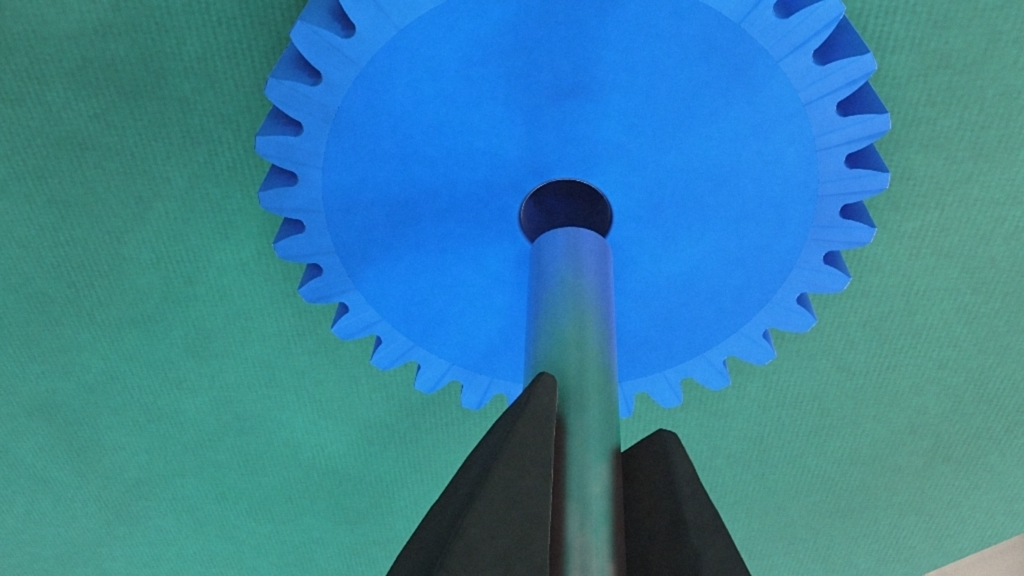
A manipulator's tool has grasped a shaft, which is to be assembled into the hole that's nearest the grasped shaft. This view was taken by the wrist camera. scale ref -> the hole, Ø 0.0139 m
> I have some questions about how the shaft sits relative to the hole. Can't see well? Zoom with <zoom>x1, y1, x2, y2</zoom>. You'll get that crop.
<zoom>350, 40, 810, 500</zoom>
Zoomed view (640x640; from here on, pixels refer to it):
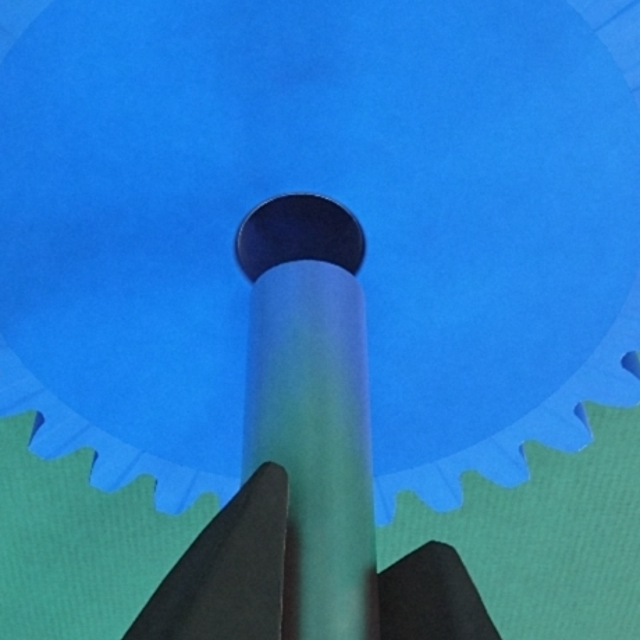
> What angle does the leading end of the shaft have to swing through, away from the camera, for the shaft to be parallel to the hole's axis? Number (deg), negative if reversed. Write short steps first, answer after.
If it were straight, the shaft would be seen about 37° from end-on
It's seen about 47° from end-on
Its rear end leans 47 - 37 = 10° farther from the camera, so its leading end points closer to the camera
=> 10
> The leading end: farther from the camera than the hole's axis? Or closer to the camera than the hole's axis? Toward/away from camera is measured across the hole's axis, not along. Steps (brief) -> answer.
Leading end at (306, 298), hole at (299, 249)
Gap along the axis ≈ 11.5 mm
Pushed straight in, it lands at (305, 236)
Its miss has a component of 12.4 px closer to the camera
Scale that way ≈ 7.34 px/mm
Offset = 12.4 / 7.34 = 1.7 mm
=> closer
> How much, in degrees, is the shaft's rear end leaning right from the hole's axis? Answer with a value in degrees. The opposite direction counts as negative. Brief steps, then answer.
Leading end at (306, 298)
30 mm back along its center line: (306, 549)
If it were straight, that would be at (310, 515)
The difference has a component of 4.7 px left
At about 11.71 px/mm, that's 4.7 / 11.71 = 0.4 mm
Its rear end leans asin(0.4 / 30) = 1° that way, so its leading end points right
=> -1
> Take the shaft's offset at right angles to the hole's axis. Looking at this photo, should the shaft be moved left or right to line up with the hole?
It should be moved left.
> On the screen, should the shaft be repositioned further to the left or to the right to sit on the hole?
It should be repositioned further to the left.
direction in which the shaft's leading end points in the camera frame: [0.05, -0.76, 0.65]
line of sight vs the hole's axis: 35°
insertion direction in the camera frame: [0.04, -0.64, 0.77]
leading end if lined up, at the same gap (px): (300, 311)
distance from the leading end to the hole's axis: 1.8 mm
